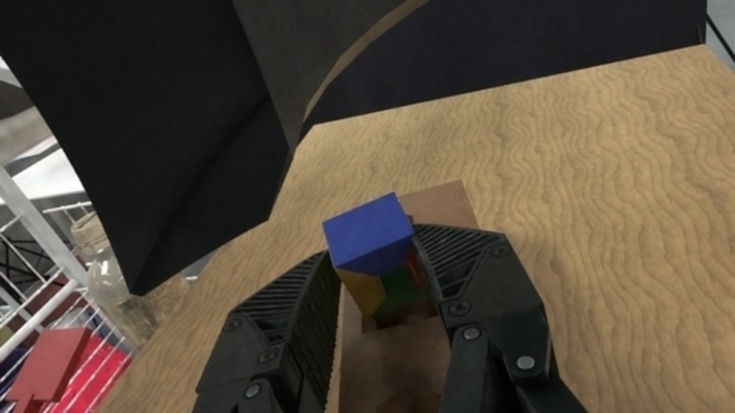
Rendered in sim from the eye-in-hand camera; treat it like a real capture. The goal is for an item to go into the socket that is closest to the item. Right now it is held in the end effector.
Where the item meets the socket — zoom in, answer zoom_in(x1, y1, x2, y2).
zoom_in(310, 140, 520, 350)
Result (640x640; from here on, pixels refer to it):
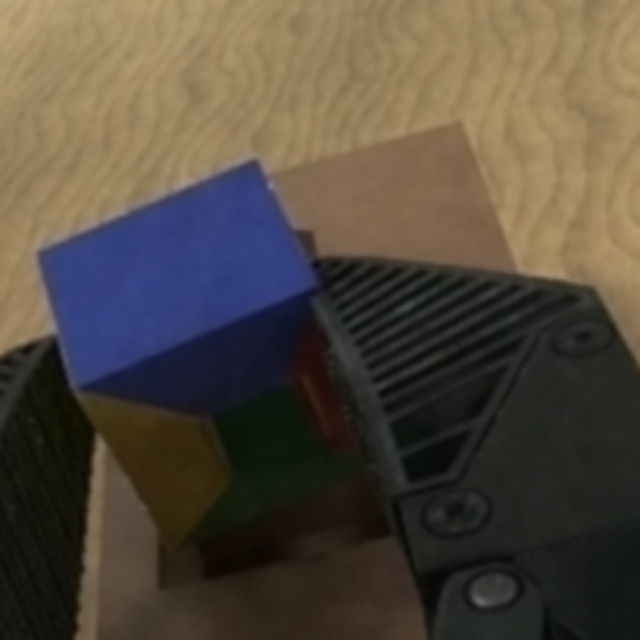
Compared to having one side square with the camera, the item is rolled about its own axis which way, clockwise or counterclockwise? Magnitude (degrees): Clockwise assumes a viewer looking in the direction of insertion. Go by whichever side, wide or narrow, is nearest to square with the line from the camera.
Clockwise, 3°
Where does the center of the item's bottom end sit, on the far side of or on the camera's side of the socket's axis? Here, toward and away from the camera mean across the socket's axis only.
Far side
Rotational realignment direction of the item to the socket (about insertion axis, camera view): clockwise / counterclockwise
clockwise
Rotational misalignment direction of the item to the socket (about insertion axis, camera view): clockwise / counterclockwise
counterclockwise
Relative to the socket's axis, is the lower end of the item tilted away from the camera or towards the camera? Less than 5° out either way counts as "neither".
Away
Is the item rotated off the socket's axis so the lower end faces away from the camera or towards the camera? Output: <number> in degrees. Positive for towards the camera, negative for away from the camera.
-12
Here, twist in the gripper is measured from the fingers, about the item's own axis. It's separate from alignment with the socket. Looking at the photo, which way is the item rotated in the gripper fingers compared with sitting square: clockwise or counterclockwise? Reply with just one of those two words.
counterclockwise
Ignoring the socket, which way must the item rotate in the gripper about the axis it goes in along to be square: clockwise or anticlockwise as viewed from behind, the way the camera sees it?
clockwise
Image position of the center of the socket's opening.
(271, 492)
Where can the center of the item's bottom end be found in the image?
(251, 439)
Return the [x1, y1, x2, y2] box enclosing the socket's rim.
[157, 401, 402, 591]
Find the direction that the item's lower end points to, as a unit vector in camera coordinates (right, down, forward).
[0.31, 0.68, 0.67]
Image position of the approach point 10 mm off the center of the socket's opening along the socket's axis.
(250, 437)
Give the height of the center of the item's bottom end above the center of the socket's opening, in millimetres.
5.8 mm
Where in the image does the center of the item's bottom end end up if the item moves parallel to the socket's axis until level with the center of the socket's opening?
(263, 470)
